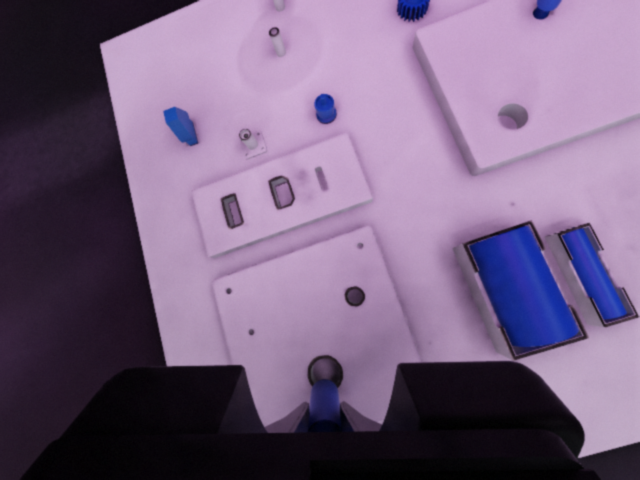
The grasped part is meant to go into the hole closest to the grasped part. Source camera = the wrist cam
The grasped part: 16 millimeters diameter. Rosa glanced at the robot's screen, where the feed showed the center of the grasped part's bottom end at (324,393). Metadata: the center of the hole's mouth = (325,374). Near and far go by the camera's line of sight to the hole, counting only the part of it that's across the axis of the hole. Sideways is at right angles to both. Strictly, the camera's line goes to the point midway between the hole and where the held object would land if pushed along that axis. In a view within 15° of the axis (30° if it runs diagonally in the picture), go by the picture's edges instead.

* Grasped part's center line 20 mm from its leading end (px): (324,408)
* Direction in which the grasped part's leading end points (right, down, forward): [0.01, 0.10, 0.99]
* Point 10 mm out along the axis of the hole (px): (323,379)
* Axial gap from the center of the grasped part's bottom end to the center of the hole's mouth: 5 mm
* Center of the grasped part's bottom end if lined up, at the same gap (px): (324,376)
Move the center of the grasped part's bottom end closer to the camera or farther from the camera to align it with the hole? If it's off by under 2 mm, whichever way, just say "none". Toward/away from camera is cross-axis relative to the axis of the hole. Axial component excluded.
Closer
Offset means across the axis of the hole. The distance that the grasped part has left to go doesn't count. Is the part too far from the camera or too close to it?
Too far from the camera, by 8 mm.
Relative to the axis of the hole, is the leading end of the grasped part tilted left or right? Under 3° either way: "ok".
Left
